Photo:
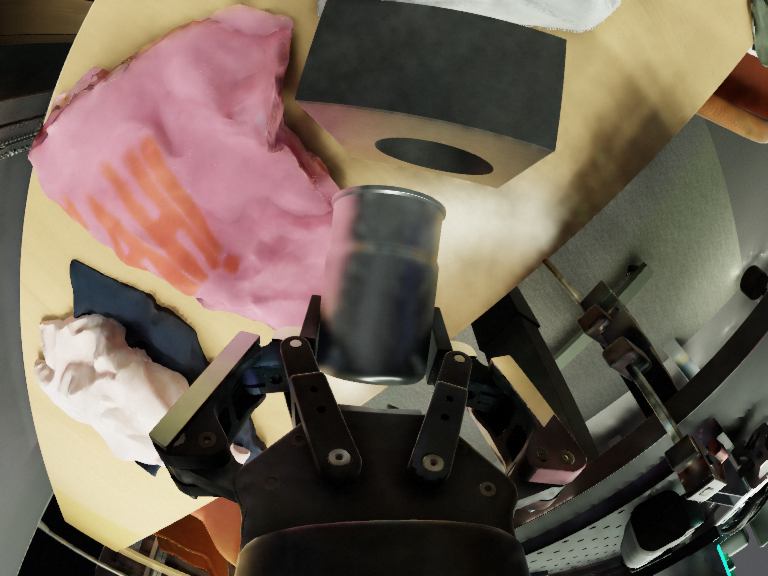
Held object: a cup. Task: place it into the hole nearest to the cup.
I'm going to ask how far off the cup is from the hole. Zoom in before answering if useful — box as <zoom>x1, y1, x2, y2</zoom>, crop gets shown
<zoom>210, 30, 600, 420</zoom>
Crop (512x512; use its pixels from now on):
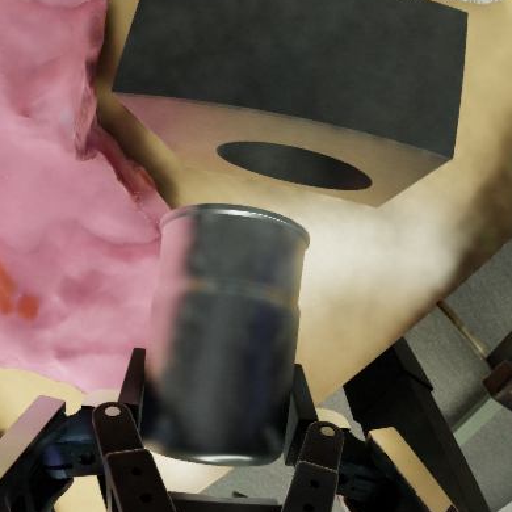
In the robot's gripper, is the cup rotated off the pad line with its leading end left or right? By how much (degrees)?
right, 1°
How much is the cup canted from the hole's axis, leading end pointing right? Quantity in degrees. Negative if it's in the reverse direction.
-6
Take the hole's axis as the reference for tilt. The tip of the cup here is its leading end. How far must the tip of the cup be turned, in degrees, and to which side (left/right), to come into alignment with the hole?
6 degrees, right
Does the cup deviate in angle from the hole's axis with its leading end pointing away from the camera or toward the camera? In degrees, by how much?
away, 16°
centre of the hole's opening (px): (293, 167)
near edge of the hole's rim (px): (302, 148)
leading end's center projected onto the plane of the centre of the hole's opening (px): (251, 158)
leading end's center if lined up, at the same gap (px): (277, 243)
